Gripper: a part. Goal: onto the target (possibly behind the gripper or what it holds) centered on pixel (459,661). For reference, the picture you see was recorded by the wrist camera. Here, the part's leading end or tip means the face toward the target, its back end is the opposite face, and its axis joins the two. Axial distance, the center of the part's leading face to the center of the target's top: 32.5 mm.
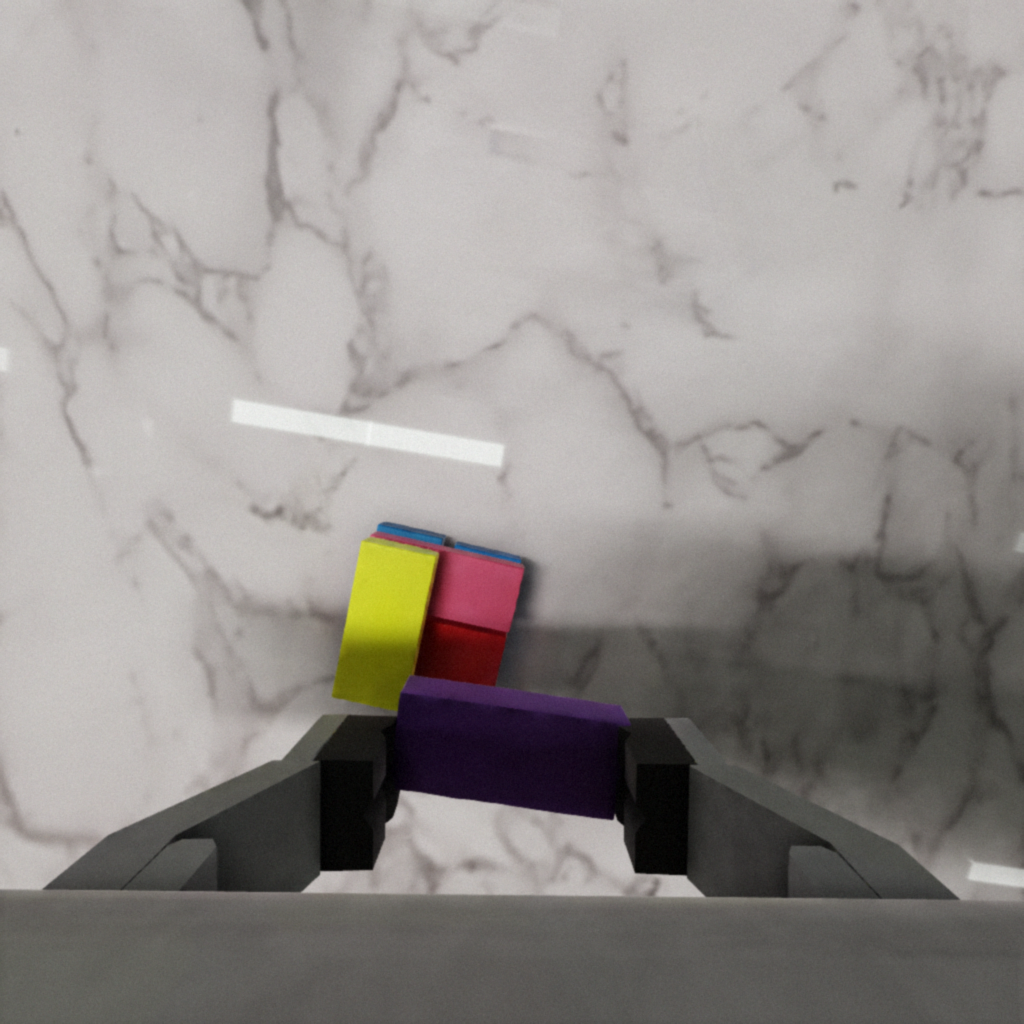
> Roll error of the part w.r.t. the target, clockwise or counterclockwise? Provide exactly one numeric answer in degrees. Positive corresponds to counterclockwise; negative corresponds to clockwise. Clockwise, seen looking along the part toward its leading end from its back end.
4

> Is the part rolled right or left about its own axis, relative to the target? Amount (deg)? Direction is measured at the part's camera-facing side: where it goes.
Left, 4°

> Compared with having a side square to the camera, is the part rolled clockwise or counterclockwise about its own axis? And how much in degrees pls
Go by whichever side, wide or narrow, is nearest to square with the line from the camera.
Clockwise, 8°

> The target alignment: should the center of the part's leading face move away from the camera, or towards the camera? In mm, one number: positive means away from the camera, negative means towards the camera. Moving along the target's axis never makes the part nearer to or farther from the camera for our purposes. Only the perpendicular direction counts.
1.9

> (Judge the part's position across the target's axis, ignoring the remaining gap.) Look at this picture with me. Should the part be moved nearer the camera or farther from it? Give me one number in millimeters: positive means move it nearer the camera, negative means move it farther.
-1.9 mm

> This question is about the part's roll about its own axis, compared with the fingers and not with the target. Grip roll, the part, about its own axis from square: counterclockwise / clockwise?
Clockwise

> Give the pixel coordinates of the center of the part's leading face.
(508, 734)

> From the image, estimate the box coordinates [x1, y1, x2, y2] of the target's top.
[410, 619, 507, 703]

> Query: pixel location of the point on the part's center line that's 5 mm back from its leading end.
(508, 750)

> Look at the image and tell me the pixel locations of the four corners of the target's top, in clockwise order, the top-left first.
(425, 619), (507, 637), (492, 703), (410, 686)

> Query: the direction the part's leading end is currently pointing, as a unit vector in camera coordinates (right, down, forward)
[0.00, -0.10, 0.99]

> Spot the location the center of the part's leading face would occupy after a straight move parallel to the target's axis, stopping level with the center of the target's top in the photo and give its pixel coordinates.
(508, 660)
